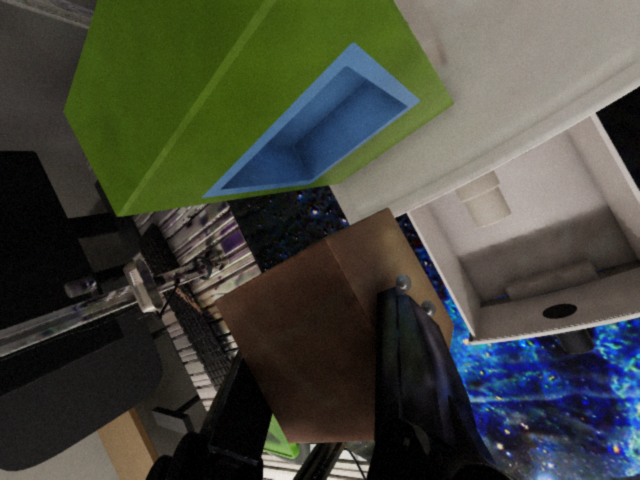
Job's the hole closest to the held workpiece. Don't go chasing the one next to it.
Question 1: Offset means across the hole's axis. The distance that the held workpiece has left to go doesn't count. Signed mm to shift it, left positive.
-24.7 mm

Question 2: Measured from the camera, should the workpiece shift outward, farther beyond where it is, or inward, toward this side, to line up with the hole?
Inward
